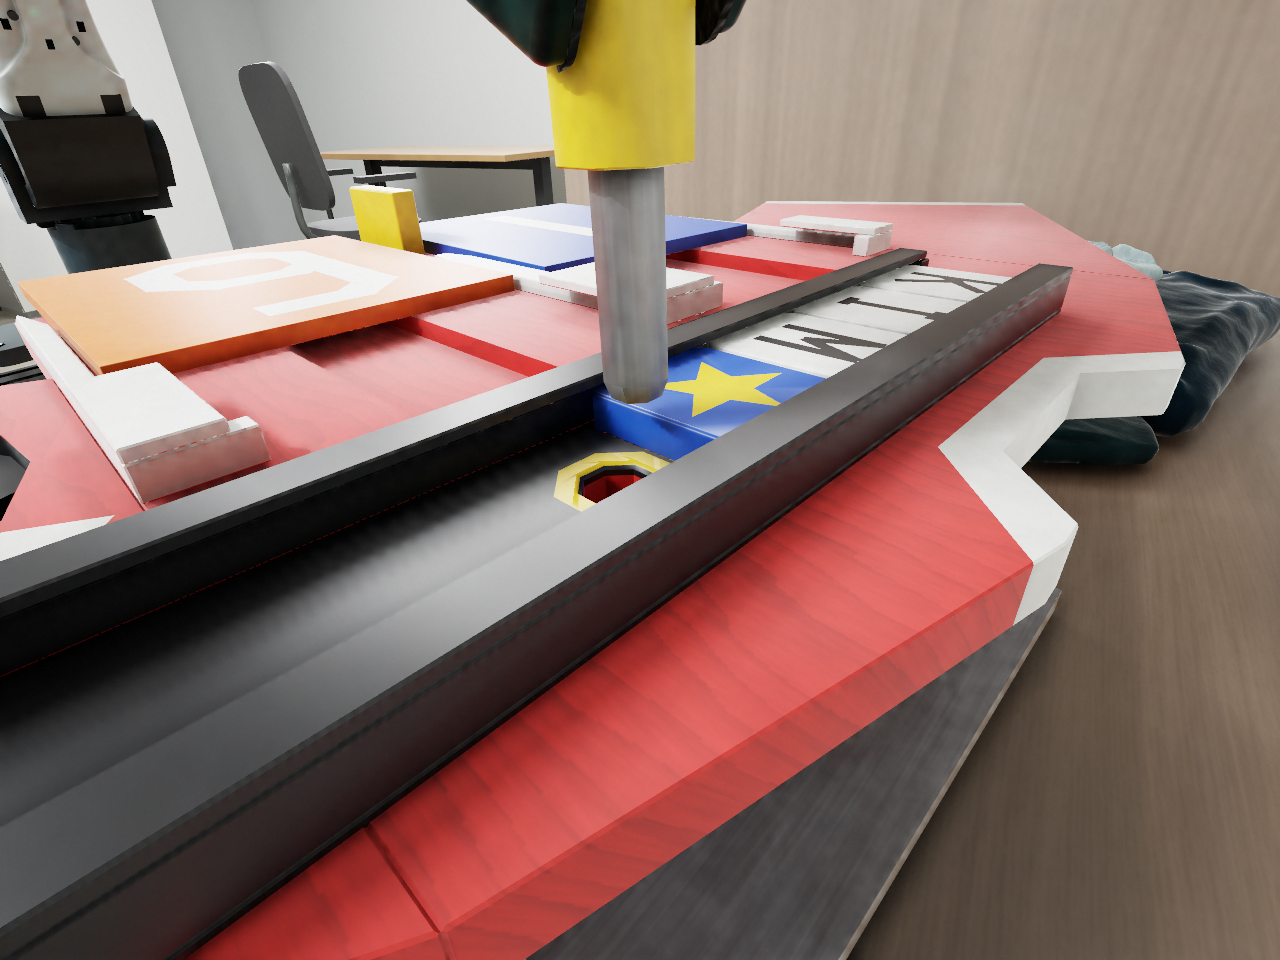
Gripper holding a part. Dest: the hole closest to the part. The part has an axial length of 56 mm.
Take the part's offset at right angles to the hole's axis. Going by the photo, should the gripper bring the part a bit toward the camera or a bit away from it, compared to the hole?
A bit toward the camera, 6 mm.

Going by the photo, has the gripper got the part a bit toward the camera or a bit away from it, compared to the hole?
A bit away from the camera, 6 mm.

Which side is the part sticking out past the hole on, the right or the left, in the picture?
right
